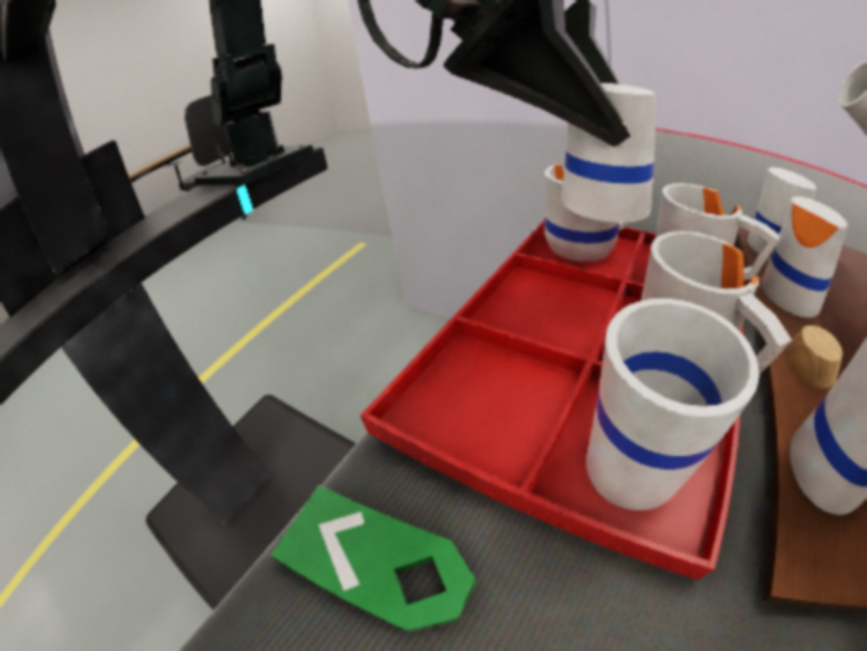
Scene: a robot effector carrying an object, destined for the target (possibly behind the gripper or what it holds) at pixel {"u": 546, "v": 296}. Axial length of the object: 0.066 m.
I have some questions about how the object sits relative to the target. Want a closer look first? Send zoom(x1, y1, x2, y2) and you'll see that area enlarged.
zoom(320, 10, 810, 500)
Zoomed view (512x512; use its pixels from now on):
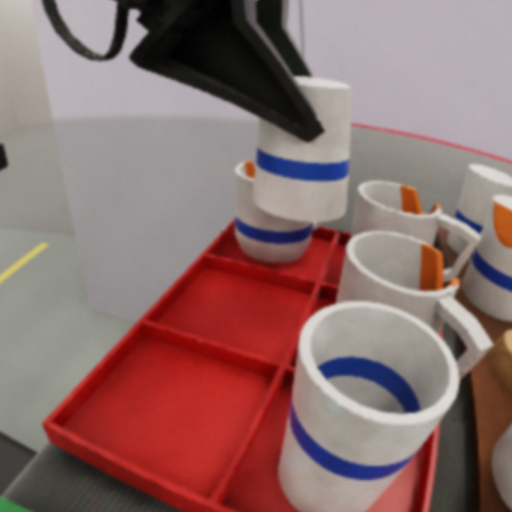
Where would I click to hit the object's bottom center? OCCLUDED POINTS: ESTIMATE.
(299, 201)
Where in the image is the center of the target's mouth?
(237, 299)
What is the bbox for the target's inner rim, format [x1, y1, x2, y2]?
[144, 255, 316, 362]
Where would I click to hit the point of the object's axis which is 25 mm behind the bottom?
(302, 158)
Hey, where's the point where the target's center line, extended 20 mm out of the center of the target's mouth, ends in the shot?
(238, 268)
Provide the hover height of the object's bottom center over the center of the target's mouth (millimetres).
50
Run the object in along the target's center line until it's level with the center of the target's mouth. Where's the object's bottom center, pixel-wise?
(291, 279)
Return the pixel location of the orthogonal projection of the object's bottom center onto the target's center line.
(240, 217)
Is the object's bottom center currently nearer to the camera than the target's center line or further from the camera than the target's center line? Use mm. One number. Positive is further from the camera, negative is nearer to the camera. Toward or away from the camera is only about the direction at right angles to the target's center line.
+27
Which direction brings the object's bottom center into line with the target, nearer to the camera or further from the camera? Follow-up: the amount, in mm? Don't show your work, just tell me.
27 mm nearer
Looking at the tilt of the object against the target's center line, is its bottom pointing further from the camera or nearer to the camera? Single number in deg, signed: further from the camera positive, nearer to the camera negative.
0
